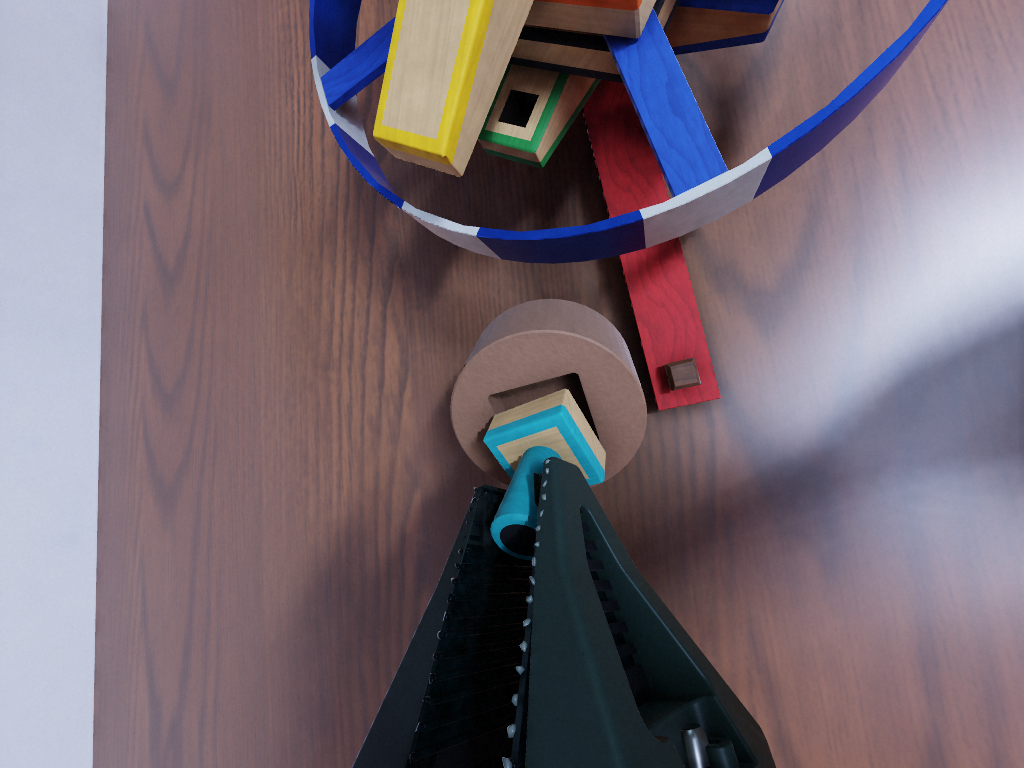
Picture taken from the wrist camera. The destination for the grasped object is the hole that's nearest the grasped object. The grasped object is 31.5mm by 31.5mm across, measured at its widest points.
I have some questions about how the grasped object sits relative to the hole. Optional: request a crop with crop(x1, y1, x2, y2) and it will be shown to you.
crop(410, 310, 680, 580)
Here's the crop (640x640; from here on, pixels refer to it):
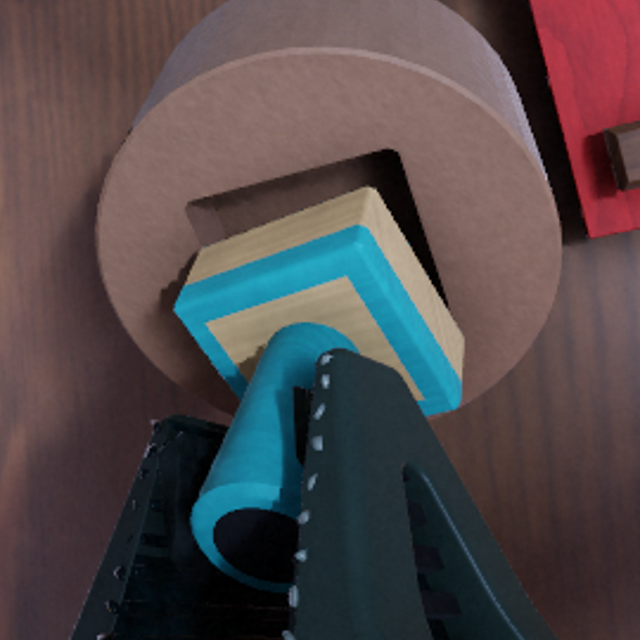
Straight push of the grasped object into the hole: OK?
Not yet. Swing the grasped object's back end 6 degrees to the right and 4 degrees toward the viewer, pivoting on its leading end. Roll it 11 degrees clockwise, as seen from its back end. Shift the grasped object 1.9 mm to the left. Then slide it straight in.
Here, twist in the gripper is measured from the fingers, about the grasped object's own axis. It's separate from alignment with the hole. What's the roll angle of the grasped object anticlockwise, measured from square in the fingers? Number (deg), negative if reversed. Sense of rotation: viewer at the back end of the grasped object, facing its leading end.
-6
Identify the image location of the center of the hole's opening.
[321, 266]
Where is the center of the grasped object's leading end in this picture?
[331, 291]
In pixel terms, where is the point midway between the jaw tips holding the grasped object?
[266, 379]
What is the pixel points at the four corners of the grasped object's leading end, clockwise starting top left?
[197, 246], [373, 179], [467, 338], [295, 386]
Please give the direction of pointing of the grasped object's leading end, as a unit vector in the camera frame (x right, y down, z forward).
[0.24, -0.52, 0.82]
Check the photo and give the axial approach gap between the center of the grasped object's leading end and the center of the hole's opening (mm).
5.4
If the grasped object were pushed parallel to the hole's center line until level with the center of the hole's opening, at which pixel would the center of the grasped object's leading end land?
[332, 272]
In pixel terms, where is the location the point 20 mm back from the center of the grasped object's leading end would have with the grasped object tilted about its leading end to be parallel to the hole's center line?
[325, 376]
